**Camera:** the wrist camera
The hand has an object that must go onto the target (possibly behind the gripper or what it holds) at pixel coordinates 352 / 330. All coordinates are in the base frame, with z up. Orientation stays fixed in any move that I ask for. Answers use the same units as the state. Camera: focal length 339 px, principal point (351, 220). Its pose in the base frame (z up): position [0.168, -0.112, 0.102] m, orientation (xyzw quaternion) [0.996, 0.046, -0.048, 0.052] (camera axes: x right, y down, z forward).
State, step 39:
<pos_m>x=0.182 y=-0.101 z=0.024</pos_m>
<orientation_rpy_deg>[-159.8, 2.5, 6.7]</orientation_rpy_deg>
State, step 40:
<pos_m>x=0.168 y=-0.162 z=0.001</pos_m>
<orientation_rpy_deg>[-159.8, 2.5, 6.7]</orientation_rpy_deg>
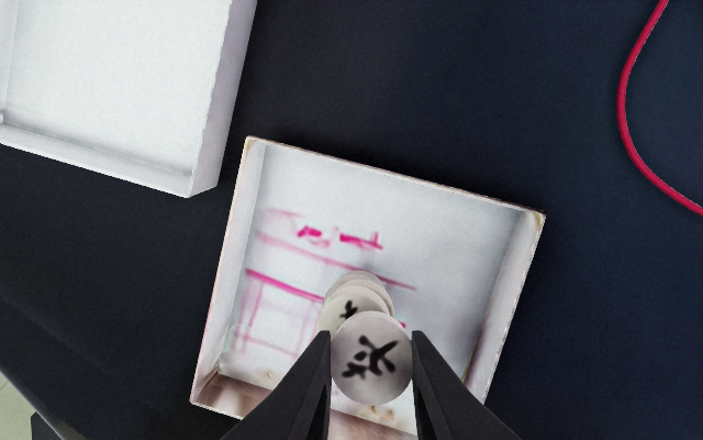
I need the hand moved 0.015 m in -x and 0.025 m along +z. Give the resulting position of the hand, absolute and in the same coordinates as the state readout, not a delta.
x=0.153 y=-0.162 z=0.026
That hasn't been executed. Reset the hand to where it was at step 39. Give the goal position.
x=0.182 y=-0.101 z=0.024
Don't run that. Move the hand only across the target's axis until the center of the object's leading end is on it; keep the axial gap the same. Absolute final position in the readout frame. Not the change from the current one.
x=0.161 y=-0.159 z=0.001
